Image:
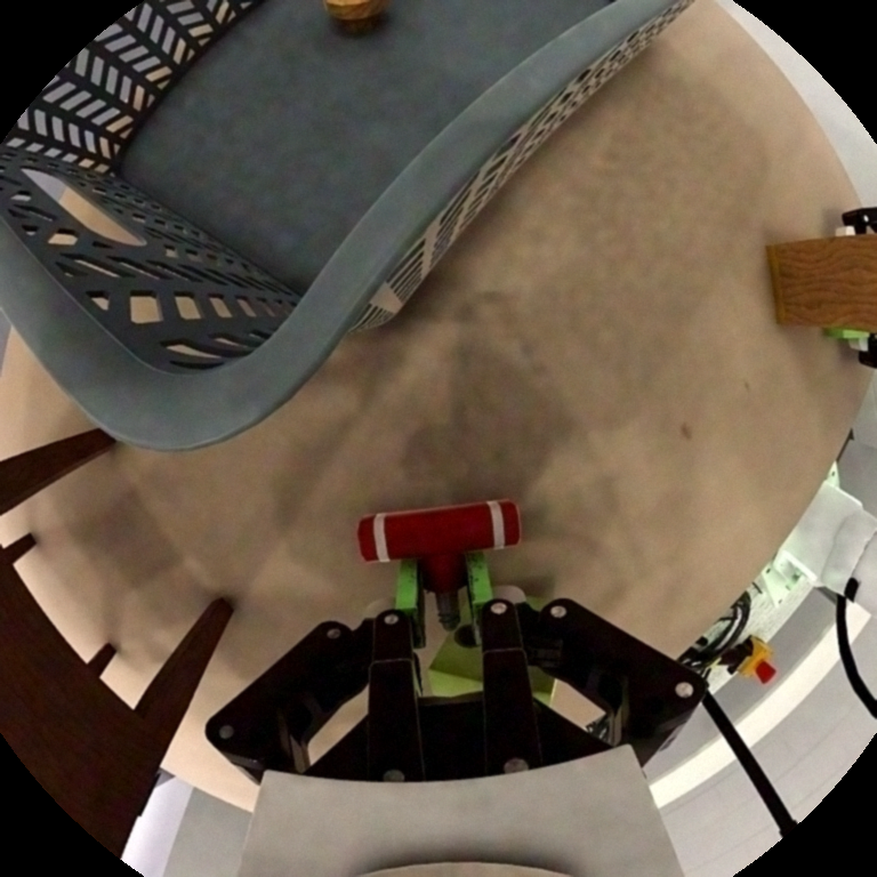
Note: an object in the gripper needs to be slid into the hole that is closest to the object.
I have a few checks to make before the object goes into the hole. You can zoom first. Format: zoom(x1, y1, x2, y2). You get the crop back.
zoom(350, 530, 510, 690)
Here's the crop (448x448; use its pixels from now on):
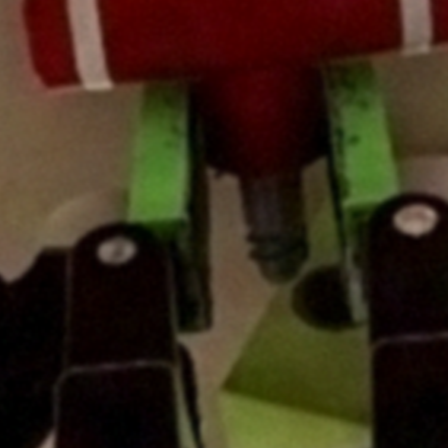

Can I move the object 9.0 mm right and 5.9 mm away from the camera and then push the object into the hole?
No. Tilt the object's rear end 14° towards the camera, pivoting on its leading end. Then make that move, and slide it straight in.
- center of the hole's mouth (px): [338, 296]
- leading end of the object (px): [282, 277]
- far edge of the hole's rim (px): [335, 269]
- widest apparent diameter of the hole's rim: 78 px
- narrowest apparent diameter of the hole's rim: 55 px
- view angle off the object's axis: 58°
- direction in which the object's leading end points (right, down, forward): [0.11, 0.99, 0.04]
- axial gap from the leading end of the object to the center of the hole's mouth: 12.5 mm
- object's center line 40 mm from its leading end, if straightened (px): [256, 79]
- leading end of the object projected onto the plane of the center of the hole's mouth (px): [288, 326]
